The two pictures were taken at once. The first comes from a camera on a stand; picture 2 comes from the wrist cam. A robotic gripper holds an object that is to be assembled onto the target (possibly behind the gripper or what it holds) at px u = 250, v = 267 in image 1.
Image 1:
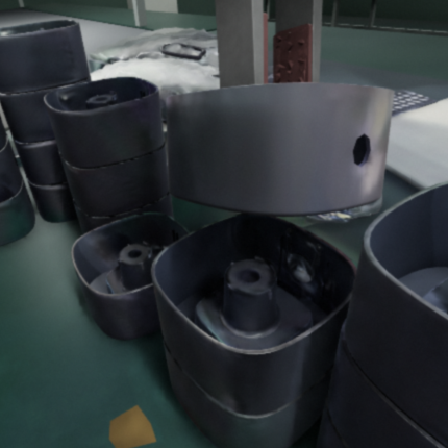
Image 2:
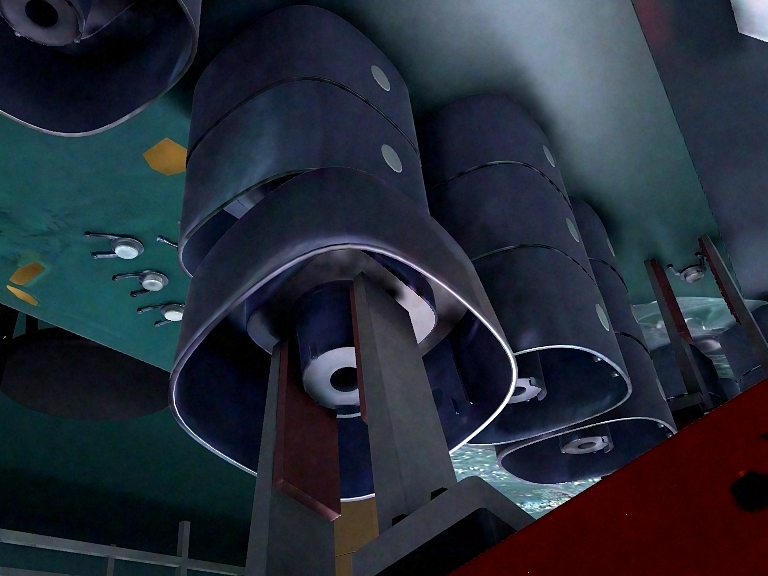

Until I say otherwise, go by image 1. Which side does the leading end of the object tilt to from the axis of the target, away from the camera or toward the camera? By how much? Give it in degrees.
Toward, 21°
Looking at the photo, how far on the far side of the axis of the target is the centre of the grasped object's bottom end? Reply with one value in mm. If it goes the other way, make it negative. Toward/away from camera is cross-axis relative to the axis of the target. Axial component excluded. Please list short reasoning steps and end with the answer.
Image 1: leading end at x=269, y=194, target at x=250, y=267
Image 2: leading end at x=336, y=297, target at x=309, y=259
Let g be the gap along the axis, d the offset away from image 1's camera, and s the offset to the right in image 1
s ≈ 7.1 mm
In image 1 it looks 32.9 mm out along the axis: 0.75 g + 0.66 d - 0.02 s = 32.9
In image 2 it looks 12.5 mm out along the axis: 0.81 g - 0.59 d + 0.03 s = 12.5
Solving: g = 28.3 mm, d = 18.0 mm
Final answer: 18.0
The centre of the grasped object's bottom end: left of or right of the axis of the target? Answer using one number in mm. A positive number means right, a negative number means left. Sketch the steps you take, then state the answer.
Leading end at x=269, y=194, target at x=250, y=267
Gap along the axis ≈ 28.3 mm
Pushed straight on, it lands at x=266, y=244
Its miss has a component of 15.3 px right
Scale that way ≈ 2.15 px/mm
Offset = 15.3 / 2.15 = 7.1 mm
Final answer: 7.1
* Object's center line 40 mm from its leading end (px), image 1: x=273, y=102
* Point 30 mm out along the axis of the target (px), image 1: x=251, y=212
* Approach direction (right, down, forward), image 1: [0.09, 0.83, 0.55]
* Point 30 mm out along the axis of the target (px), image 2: x=312, y=330
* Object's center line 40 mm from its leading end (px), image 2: x=347, y=385
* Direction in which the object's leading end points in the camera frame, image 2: [-0.13, -0.58, 0.81]
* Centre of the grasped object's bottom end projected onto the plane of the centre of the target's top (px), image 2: x=332, y=227
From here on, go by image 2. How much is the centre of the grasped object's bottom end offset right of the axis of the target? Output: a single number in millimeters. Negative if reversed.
8.5
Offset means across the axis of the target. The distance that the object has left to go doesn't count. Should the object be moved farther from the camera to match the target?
Yes
